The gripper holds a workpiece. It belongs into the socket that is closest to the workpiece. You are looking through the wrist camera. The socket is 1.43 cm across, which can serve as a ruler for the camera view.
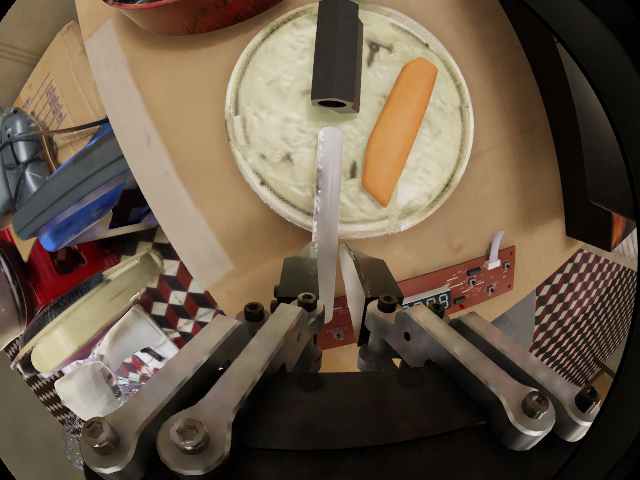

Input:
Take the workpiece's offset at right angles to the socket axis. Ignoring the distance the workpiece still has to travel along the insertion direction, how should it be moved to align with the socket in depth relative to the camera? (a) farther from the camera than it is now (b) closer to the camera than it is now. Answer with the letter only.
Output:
b
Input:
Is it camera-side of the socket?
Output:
No.
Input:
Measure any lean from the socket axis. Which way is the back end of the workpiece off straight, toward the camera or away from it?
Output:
Toward the camera, by 11°.
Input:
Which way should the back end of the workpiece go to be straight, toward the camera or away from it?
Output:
Away from the camera, by 11°.
